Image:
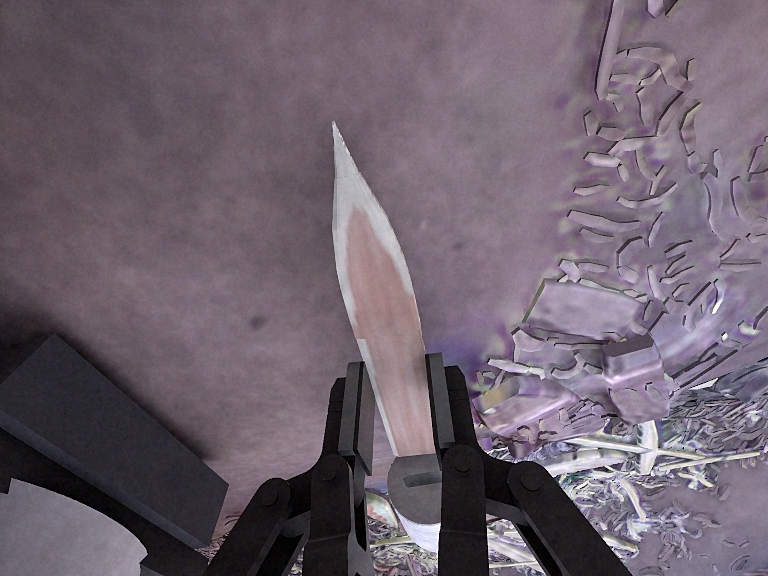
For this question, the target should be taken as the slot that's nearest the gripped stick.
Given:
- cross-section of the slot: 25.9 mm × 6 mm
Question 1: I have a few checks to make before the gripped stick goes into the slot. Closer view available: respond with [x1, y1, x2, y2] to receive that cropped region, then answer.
[320, 290, 570, 540]
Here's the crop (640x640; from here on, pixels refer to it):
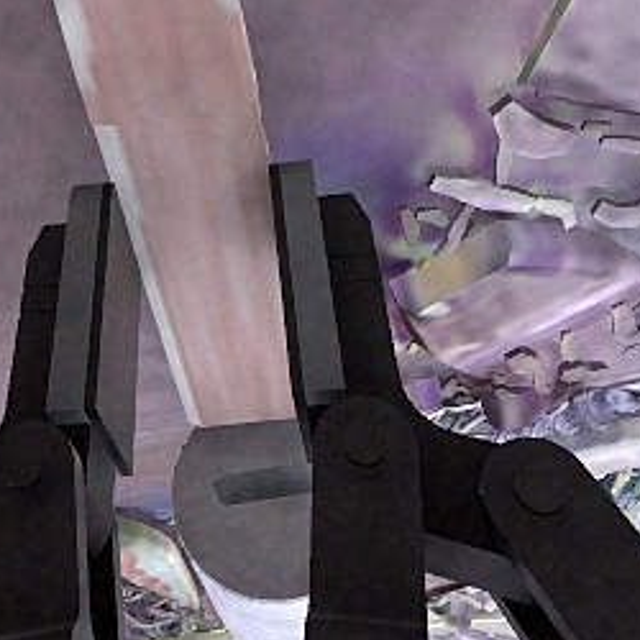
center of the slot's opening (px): [276, 482]
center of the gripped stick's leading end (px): [253, 409]
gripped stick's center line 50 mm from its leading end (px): [205, 223]
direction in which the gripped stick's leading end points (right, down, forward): [0.20, 0.83, 0.52]
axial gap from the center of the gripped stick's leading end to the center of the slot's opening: 18.8 mm
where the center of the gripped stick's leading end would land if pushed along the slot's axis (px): [272, 460]

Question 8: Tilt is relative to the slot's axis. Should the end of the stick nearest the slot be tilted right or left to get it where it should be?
right

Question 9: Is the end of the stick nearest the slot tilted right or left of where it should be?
left

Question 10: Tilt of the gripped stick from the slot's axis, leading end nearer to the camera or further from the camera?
nearer

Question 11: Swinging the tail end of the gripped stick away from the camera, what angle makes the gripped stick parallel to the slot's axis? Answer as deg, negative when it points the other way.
-3

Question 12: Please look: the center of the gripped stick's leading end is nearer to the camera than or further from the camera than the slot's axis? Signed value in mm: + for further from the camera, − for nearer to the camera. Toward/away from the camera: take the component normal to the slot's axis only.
4.4

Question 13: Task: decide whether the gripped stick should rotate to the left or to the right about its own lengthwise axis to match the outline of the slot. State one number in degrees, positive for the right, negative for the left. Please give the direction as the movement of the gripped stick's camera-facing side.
2

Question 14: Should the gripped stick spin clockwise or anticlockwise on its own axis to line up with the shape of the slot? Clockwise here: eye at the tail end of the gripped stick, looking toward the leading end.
anticlockwise

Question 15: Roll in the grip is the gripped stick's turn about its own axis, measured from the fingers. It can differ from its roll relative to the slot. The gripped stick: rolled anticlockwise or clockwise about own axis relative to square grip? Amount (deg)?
anticlockwise, 1°
